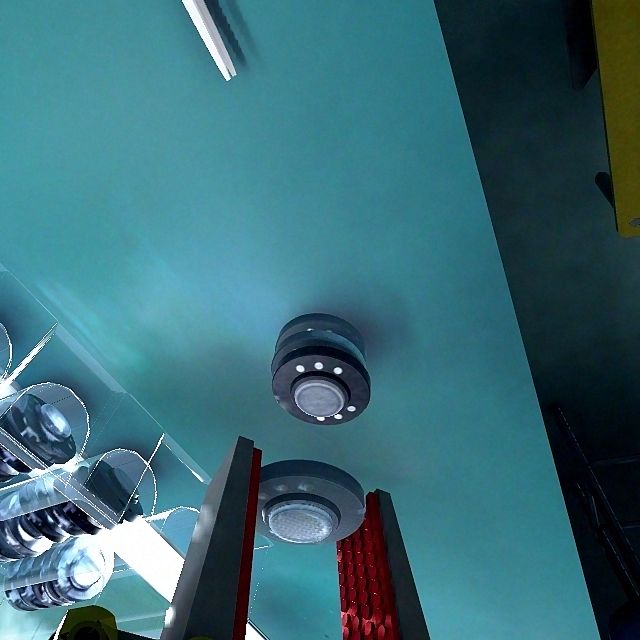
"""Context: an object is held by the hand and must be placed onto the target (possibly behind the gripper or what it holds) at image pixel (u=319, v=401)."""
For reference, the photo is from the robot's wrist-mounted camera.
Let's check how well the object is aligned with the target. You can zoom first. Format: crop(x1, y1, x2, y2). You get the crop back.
crop(190, 320, 430, 560)
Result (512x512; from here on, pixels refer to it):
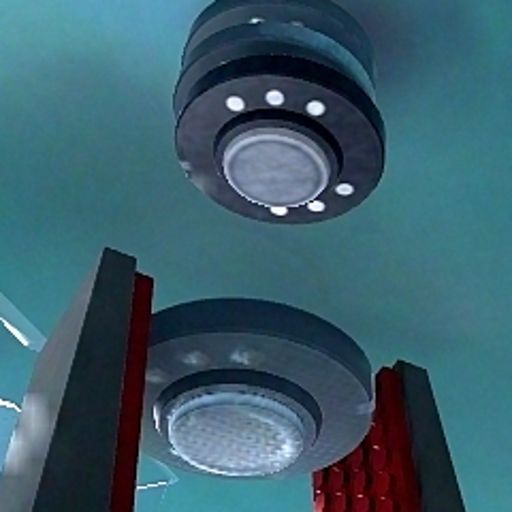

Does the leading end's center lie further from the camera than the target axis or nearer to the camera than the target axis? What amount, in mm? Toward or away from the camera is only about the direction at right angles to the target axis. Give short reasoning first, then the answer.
Leading end at (241, 377), target at (275, 173)
Gap along the axis ≈ 40.9 mm
Pushed straight on, it lands at (278, 163)
Its miss has a component of 10.6 px nearer to the camera
Scale that way ≈ 4.19 px/mm
Offset = 10.6 / 4.19 = 2.5 mm
So: 2.5 mm nearer

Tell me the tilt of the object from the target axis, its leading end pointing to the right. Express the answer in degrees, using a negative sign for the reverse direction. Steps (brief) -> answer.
Leading end at (241, 377)
10 mm back along its center line: (236, 445)
If it were straight, that would be at (229, 443)
The difference has a component of 6.5 px to the right
At about 7.69 px/mm, that's 6.5 / 7.69 = 0.8 mm
Its tail end leans asin(0.8 / 10) = 5° that way, so its leading end points to the left
So: -5

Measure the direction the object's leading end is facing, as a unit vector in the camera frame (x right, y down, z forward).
[0.04, -0.62, 0.78]
